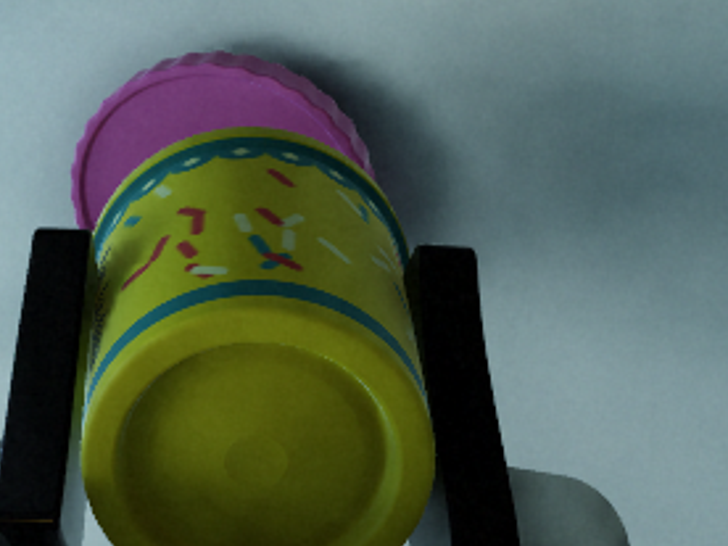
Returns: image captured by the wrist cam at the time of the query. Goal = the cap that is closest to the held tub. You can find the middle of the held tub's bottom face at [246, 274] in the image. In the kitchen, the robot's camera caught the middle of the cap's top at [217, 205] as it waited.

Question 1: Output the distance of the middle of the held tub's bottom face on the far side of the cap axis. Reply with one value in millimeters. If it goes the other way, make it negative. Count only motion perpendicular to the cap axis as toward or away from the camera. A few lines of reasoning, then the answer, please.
Leading end at [246, 274], cap at [217, 205]
Gap along the axis ≈ 22.4 mm
Pushed straight on, it lands at [274, 203]
Its miss has a component of 26.0 px nearer to the camera
Scale that way ≈ 5.08 px/mm
Offset = 26.0 / 5.08 = 5.1 mm
So: -5.1
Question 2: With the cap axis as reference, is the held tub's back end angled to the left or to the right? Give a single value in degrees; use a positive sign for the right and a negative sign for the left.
10
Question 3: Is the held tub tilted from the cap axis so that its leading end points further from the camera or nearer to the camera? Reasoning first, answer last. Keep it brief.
Leading end at [246, 274]
30 mm back along its center line: [252, 382]
If it were straight, that would be at [193, 404]
The difference has a component of 39.4 px nearer to the camera
At about 6.37 px/mm, that's 39.4 / 6.37 = 6.2 mm
Its back end leans asin(6.2 / 30) = 12° that way, so its leading end points further from the camera
So: Further
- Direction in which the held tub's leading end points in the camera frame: [0.05, -0.28, 0.96]
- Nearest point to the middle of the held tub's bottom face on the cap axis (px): [181, 275]
